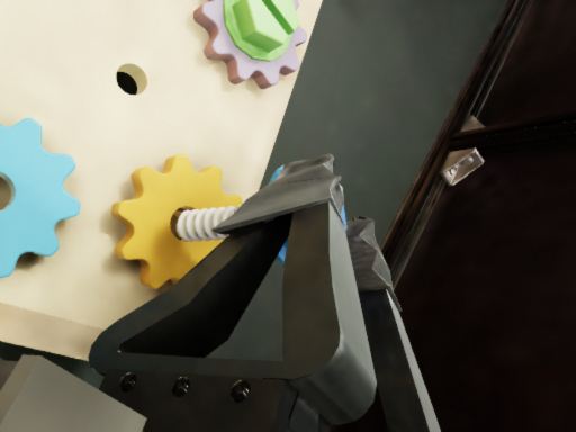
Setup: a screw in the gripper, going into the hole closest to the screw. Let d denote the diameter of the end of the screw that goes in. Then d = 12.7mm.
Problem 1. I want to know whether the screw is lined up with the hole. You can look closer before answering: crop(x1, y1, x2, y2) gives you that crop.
crop(130, 170, 250, 290)
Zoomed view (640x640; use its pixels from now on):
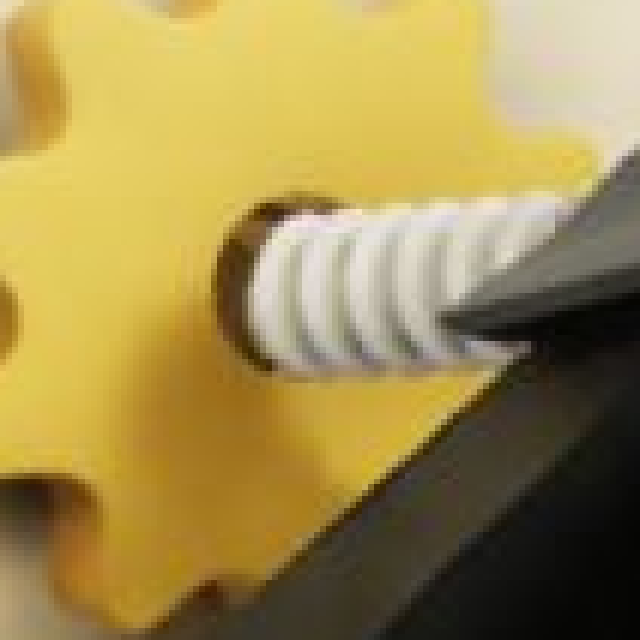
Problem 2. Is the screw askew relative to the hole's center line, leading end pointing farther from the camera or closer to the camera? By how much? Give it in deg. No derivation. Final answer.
Closer, 23°
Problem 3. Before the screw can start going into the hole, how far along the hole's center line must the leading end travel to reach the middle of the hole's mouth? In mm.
7.1 mm
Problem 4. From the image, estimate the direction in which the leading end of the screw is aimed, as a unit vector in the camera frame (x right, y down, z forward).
[-0.86, 0.07, 0.50]
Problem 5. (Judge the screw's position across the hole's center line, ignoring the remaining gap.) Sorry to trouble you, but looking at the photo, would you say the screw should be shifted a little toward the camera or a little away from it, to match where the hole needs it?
away
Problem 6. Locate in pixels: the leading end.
(293, 291)
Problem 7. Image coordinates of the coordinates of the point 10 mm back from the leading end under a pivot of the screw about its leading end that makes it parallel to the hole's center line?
(357, 288)
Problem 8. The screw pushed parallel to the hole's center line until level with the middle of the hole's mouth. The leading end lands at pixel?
(251, 292)
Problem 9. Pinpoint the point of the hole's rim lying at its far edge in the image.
(388, 284)
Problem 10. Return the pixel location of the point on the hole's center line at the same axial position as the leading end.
(345, 285)
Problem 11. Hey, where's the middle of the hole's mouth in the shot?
(302, 287)
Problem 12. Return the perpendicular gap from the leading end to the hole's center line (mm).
4.0 mm
